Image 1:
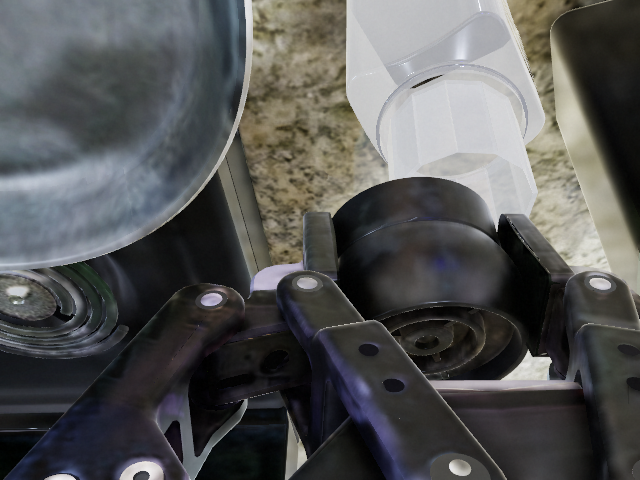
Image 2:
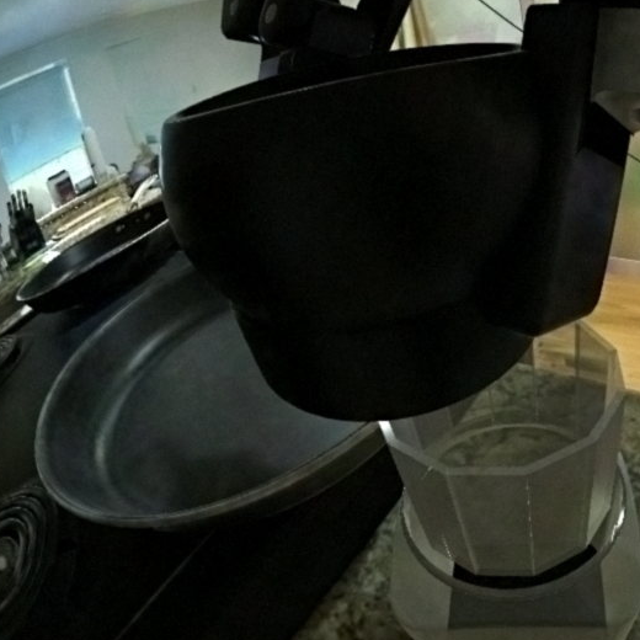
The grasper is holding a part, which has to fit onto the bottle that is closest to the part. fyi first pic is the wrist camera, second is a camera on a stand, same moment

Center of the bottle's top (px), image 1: (462, 203)
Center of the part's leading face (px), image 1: (407, 236)
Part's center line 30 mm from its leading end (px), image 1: (424, 326)
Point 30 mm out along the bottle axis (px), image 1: (476, 285)
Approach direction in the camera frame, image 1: [0.03, -0.74, 0.67]
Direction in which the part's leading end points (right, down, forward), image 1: [-0.05, -0.76, 0.65]
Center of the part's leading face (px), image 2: (394, 312)
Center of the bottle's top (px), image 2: (496, 374)
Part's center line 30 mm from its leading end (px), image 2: (358, 130)
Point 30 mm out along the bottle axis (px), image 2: (470, 193)
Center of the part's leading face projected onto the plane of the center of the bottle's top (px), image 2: (408, 360)
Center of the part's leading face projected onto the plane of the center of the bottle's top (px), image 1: (405, 211)
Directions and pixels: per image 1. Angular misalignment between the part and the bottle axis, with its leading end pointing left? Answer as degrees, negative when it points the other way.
4
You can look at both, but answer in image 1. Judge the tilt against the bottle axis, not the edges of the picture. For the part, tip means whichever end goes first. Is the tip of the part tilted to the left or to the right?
The tip is tilted to the left.
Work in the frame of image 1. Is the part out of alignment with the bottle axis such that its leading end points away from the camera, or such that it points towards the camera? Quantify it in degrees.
Towards, 2°
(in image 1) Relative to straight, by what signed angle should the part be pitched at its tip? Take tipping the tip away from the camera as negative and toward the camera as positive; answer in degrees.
-2°
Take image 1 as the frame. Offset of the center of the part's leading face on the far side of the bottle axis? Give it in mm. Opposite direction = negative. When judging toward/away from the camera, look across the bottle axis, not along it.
0.3
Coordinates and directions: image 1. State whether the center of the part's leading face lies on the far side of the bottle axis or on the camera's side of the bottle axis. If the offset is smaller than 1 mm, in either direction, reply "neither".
neither
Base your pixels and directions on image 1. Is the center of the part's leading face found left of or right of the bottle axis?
Left
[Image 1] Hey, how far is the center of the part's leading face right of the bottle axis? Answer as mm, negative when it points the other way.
-16.4
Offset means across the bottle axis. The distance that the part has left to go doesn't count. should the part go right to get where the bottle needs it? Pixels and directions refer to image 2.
yes
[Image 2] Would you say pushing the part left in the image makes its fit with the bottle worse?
Yes
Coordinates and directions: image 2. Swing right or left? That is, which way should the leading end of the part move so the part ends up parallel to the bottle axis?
Right
